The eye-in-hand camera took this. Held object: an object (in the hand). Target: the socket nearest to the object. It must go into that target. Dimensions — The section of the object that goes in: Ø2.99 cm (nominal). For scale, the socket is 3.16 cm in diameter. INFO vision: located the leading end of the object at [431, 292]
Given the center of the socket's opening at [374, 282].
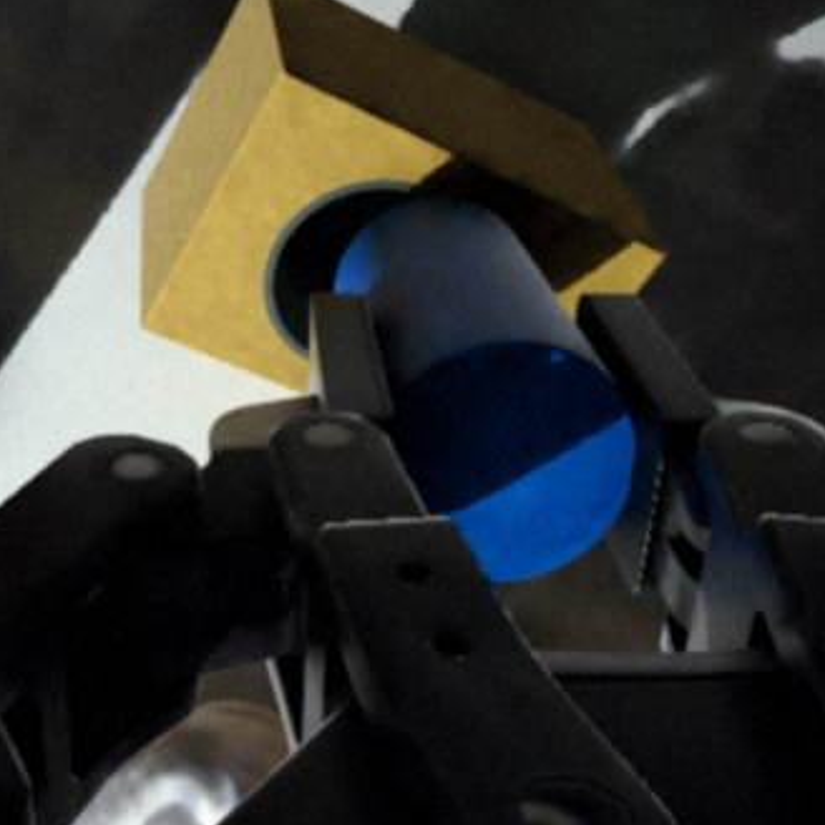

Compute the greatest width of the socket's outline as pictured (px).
207 px

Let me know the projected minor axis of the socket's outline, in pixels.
176 px

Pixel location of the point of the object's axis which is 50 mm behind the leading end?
[493, 431]

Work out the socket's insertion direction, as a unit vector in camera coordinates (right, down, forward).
[-0.02, -0.60, 0.80]

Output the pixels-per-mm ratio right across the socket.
6.6

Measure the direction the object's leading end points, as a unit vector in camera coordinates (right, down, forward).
[0.02, -0.43, 0.90]

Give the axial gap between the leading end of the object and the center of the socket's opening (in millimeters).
4 mm

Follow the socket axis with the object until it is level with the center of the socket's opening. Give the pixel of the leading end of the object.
[426, 279]

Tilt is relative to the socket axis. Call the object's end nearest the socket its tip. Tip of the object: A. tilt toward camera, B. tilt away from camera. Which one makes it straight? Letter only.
A

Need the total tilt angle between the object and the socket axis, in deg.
11 degrees
